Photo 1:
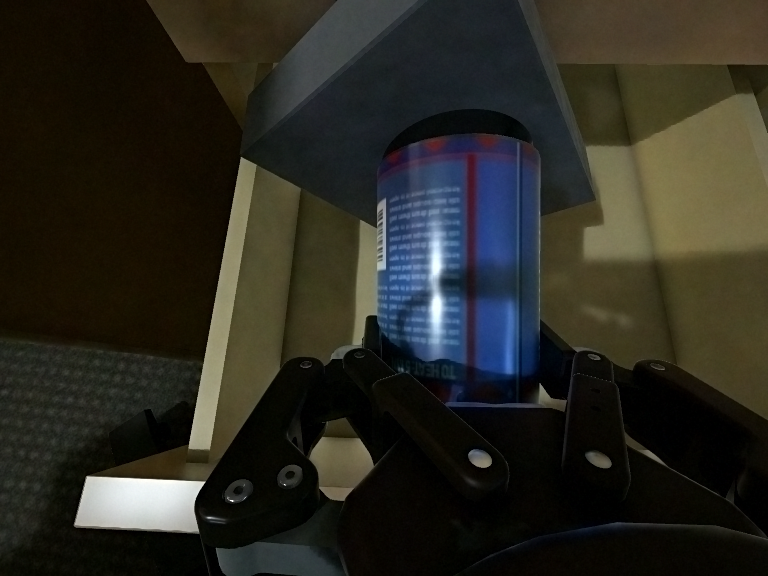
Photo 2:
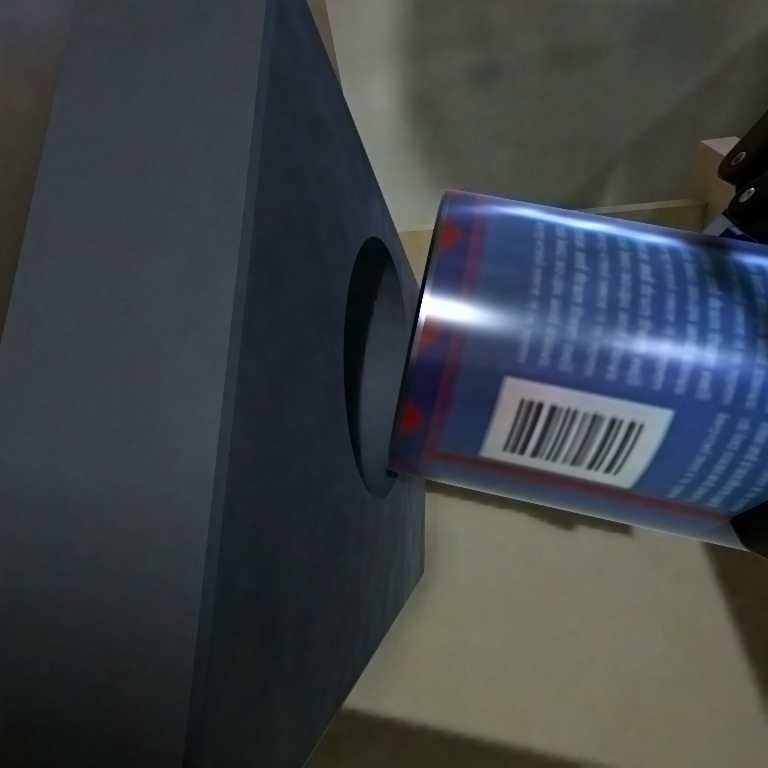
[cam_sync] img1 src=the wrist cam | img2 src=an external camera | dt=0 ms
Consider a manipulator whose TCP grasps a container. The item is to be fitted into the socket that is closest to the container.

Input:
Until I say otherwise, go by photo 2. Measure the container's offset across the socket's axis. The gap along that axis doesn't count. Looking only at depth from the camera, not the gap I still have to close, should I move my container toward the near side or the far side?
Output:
Toward the far side.
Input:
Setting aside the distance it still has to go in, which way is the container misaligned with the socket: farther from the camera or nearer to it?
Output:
Nearer
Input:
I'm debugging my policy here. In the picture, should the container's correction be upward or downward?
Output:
Downward
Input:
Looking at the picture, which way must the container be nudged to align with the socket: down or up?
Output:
Down
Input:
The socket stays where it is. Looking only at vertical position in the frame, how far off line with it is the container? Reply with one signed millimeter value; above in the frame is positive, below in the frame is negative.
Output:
+9.4 mm
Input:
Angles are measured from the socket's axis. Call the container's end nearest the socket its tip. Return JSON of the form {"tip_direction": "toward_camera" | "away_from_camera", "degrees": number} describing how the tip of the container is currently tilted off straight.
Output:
{"tip_direction": "toward_camera", "degrees": 9}
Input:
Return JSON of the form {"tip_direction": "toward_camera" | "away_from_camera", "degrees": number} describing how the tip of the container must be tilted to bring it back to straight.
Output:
{"tip_direction": "away_from_camera", "degrees": 9}
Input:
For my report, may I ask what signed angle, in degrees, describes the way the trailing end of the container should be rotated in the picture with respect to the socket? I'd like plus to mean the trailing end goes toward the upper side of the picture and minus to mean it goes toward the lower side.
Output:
+13°
